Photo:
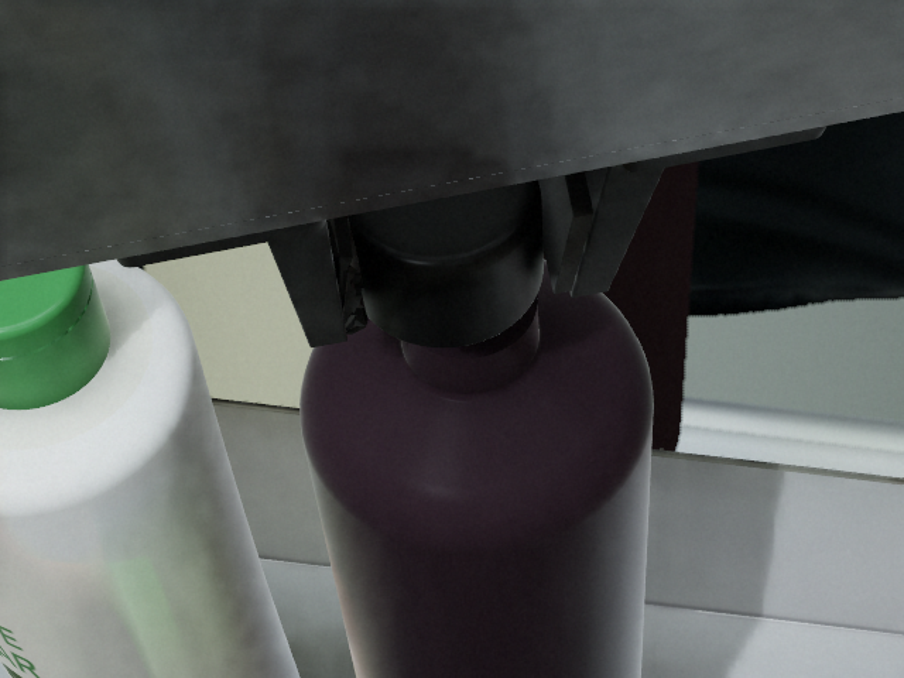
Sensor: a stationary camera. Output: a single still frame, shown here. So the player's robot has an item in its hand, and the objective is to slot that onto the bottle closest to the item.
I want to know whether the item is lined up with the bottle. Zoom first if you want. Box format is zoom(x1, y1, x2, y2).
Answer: zoom(300, 80, 630, 410)
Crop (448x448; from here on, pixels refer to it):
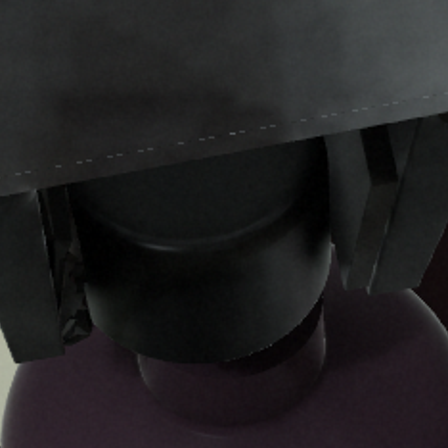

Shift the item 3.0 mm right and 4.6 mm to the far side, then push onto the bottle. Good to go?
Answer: No. Swing the item's top 2 deg to the far side, pivoting on its lower end. Then make that move, and push it straight on.
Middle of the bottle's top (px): [227, 300]
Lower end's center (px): [200, 256]
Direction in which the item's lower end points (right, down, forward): [0.06, 0.56, 0.83]
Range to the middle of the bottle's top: 34.2 cm
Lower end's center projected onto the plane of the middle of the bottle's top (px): [207, 329]
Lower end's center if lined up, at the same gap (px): [220, 226]
